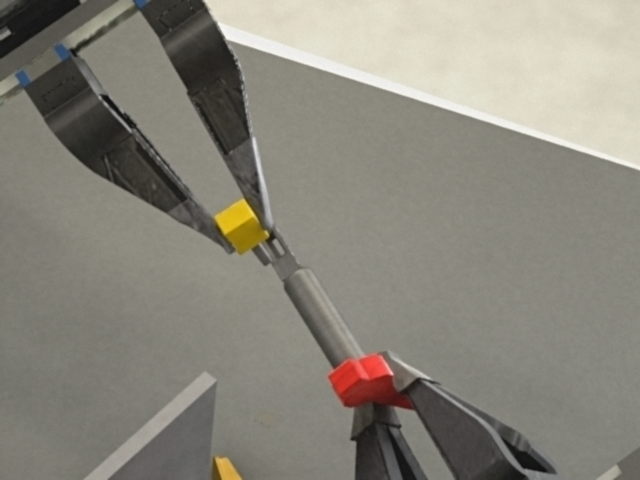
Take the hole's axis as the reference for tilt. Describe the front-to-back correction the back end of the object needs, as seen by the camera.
Leaning away from the camera
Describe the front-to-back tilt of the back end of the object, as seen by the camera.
Leaning toward the camera
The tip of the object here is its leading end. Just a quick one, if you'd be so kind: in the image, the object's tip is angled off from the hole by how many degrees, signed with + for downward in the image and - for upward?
+13°
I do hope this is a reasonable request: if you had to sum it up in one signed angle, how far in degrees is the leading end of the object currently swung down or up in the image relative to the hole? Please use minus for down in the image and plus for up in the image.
-13°
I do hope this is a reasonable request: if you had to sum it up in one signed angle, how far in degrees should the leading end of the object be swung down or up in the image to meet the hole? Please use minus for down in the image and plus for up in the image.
+13°
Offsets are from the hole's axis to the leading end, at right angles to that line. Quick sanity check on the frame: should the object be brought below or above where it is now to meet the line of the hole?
Above
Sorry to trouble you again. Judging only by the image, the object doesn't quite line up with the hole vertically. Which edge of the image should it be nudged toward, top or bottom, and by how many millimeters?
Top, 6 mm
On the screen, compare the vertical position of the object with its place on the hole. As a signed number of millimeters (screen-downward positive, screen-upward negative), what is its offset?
+6 mm
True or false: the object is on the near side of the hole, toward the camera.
True
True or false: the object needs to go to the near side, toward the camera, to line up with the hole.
False
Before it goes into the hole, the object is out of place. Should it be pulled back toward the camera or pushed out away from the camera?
Pushed out
